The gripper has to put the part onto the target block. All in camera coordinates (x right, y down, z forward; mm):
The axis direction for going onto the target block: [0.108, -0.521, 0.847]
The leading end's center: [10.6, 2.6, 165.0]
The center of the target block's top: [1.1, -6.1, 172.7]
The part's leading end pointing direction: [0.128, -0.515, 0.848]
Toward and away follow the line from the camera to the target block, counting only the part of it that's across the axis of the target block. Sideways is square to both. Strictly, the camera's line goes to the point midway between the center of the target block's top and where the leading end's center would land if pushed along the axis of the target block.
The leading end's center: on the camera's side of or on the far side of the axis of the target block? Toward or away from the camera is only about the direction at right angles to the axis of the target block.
Far side
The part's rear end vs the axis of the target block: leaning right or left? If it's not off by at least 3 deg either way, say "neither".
neither
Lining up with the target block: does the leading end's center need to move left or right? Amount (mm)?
10.9 mm left
